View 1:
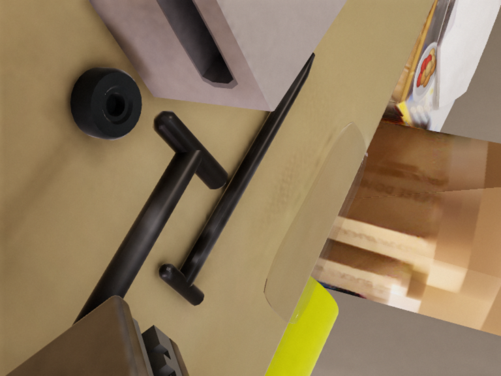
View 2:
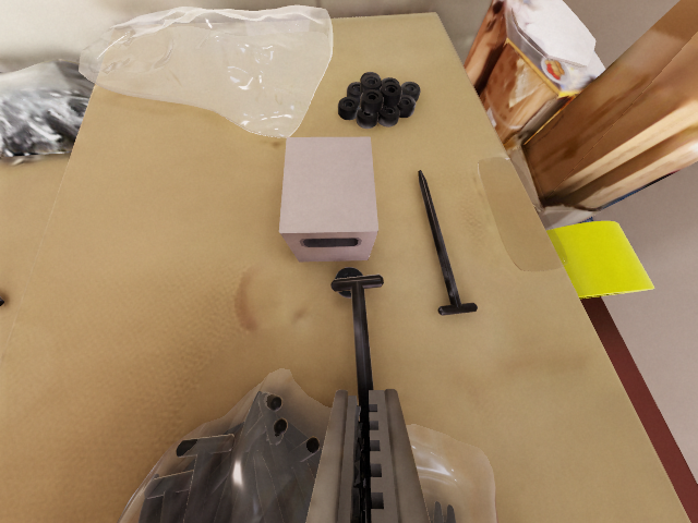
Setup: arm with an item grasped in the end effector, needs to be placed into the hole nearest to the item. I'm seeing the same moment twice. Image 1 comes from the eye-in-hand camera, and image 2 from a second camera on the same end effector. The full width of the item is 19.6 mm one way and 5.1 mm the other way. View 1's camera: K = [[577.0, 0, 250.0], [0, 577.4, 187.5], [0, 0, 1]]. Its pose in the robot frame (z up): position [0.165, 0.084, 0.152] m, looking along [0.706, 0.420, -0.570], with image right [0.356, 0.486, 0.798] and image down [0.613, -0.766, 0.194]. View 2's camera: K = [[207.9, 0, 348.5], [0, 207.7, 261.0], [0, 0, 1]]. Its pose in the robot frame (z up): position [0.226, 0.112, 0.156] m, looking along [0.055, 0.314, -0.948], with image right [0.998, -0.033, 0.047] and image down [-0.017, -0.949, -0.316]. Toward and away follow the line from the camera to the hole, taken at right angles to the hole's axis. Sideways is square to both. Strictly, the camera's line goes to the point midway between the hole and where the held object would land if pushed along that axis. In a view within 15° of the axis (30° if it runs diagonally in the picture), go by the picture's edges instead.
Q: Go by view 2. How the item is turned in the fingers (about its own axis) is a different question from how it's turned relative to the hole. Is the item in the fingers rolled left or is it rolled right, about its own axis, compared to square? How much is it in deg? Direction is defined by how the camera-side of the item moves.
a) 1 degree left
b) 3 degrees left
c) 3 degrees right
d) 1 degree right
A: b

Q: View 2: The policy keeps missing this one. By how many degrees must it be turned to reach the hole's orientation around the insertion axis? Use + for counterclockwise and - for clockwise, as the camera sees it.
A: -10°

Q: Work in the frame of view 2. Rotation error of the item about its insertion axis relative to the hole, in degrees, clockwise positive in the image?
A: -10

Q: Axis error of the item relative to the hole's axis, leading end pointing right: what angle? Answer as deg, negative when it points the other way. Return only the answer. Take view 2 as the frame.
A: -2

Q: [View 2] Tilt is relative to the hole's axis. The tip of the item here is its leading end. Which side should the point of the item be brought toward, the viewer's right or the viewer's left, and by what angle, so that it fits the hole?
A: The viewer's right, 2°

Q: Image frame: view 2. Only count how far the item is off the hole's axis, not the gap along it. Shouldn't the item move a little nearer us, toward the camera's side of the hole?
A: No

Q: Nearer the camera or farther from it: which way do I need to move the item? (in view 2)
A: Farther from it.

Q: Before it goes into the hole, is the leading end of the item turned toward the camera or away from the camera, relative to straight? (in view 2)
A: away

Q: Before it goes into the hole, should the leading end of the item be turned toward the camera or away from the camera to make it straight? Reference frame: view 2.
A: toward

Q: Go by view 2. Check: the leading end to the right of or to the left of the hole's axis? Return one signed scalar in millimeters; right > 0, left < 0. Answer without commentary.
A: 10.0

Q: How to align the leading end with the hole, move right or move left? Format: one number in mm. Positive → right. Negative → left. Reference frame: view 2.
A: -10.0

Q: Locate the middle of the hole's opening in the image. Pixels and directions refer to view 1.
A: (195, 38)

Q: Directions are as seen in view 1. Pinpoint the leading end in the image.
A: (197, 142)

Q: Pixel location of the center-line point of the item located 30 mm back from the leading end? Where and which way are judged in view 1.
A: (116, 280)

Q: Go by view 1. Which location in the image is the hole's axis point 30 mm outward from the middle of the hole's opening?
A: (105, 151)

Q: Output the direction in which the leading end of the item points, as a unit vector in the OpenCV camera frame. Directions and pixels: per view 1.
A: [0.40, -0.80, 0.45]

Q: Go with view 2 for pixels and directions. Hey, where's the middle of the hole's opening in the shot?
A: (331, 242)

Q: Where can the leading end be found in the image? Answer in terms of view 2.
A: (356, 277)

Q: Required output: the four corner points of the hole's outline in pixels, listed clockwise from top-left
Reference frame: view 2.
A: (301, 239), (358, 237), (357, 246), (305, 247)

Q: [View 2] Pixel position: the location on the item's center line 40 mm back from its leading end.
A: (366, 402)

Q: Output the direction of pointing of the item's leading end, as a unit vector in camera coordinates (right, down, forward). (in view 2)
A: [-0.06, -0.92, 0.40]

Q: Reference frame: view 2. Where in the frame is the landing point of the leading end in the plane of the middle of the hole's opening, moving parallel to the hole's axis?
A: (354, 235)

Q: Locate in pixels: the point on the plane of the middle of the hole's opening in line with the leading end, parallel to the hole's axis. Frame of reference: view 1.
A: (242, 78)
